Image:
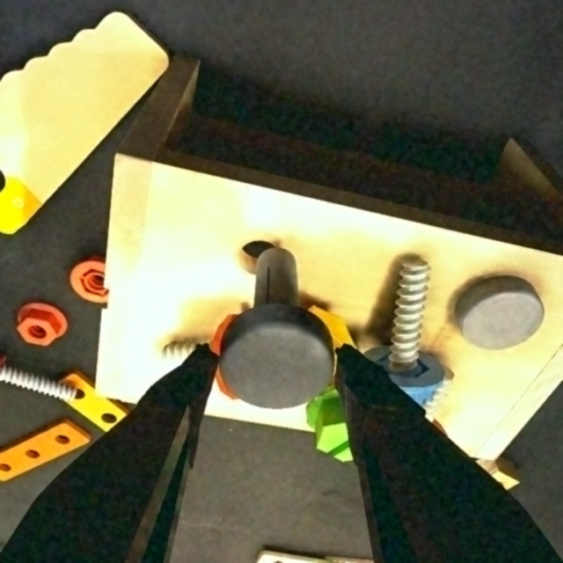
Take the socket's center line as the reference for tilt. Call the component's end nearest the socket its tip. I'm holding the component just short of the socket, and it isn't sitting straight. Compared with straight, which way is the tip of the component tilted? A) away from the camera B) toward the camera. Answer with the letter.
A
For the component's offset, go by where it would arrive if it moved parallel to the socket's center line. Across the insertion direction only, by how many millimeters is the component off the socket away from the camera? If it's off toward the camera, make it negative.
-4.9 mm
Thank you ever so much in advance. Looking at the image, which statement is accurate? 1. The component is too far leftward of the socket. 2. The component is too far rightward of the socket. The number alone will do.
2
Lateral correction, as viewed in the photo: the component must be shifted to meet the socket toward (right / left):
Left
